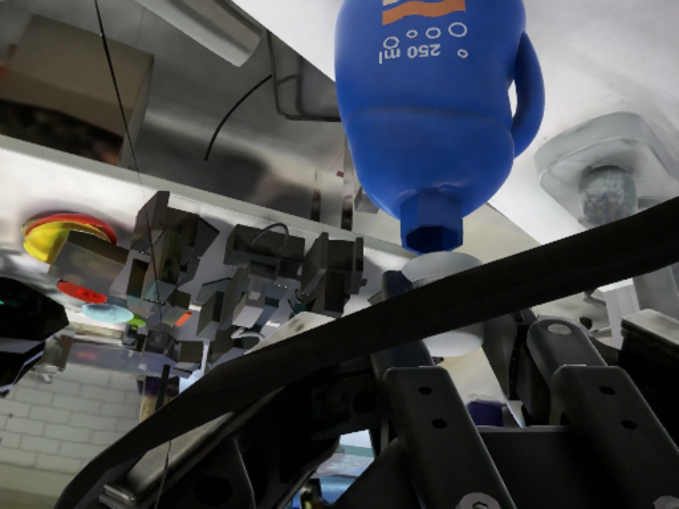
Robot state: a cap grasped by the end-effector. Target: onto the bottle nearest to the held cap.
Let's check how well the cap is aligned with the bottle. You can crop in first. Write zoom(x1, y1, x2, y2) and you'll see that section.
zoom(330, 200, 530, 400)
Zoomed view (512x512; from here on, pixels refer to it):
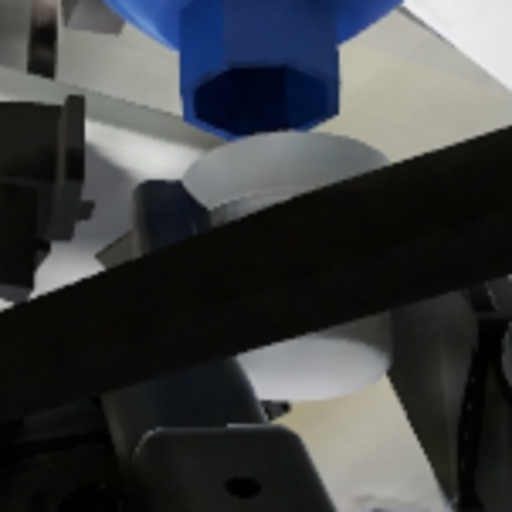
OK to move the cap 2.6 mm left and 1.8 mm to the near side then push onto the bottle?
Not yet. Swing the cap's tail end 2 degrees left, pivoting on its leading end. Then make that move, and push it straight on.
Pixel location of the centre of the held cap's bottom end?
(286, 183)
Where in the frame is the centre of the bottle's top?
(260, 102)
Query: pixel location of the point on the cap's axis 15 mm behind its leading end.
(298, 300)
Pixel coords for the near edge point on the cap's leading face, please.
(284, 127)
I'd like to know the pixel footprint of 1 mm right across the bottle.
8.5
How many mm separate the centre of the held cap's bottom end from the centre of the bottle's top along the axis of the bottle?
10.1 mm
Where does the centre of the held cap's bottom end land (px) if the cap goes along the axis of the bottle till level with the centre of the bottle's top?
(282, 109)
